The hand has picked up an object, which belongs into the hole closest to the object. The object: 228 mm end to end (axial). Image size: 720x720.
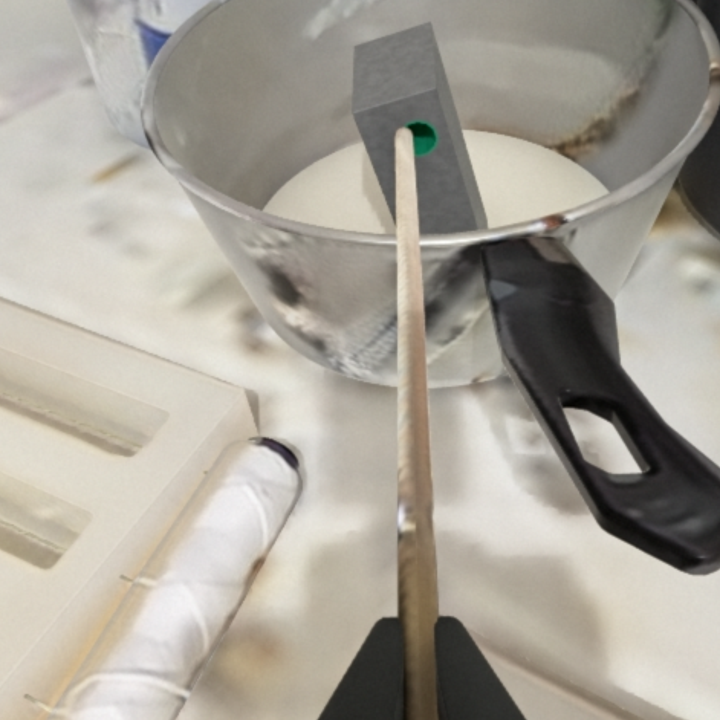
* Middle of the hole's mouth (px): [418, 138]
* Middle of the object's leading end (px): [403, 135]
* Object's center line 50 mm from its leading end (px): [405, 195]
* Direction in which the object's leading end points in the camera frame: [0.02, -0.57, 0.82]
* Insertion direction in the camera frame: [0.00, -0.76, 0.65]
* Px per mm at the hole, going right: 3.3
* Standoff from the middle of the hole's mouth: 4 mm
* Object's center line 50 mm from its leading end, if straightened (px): [407, 240]
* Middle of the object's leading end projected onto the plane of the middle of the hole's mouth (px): [403, 127]
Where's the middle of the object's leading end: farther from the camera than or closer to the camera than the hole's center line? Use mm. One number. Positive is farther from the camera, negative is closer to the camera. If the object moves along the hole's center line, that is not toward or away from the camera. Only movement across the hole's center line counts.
-4
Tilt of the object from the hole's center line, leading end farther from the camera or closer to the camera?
Farther
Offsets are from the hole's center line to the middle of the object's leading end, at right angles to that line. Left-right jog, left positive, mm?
-4 mm
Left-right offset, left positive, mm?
4 mm
